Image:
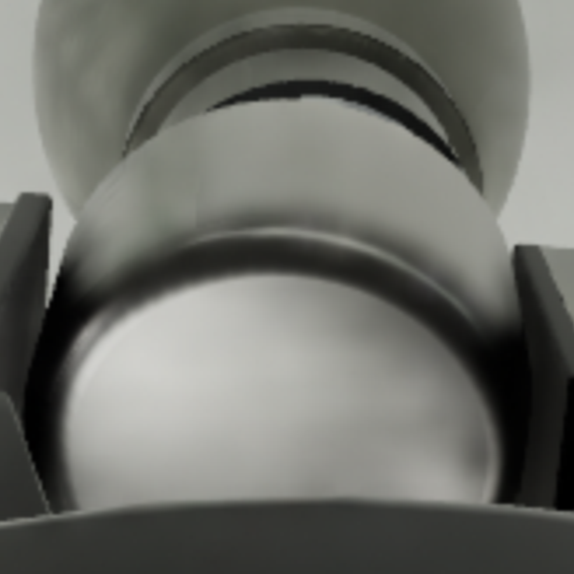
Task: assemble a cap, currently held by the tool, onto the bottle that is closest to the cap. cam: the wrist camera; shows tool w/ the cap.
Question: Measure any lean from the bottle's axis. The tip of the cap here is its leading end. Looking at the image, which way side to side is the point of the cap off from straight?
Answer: Right

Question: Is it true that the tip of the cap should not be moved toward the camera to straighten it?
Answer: Yes

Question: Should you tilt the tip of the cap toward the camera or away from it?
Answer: away

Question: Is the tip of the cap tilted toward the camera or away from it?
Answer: toward

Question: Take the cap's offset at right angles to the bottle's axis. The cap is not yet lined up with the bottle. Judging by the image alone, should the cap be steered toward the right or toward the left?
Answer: Toward the right

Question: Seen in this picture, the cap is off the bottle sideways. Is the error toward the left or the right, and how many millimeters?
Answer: Toward the left, 2.1 mm

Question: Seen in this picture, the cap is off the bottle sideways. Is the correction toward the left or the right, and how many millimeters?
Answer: Toward the right, 2.1 mm

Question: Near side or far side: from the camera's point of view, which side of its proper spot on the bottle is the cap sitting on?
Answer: Far side

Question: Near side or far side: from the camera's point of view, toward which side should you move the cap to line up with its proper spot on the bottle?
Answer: Near side

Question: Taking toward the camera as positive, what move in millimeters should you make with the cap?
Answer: 1.9 mm
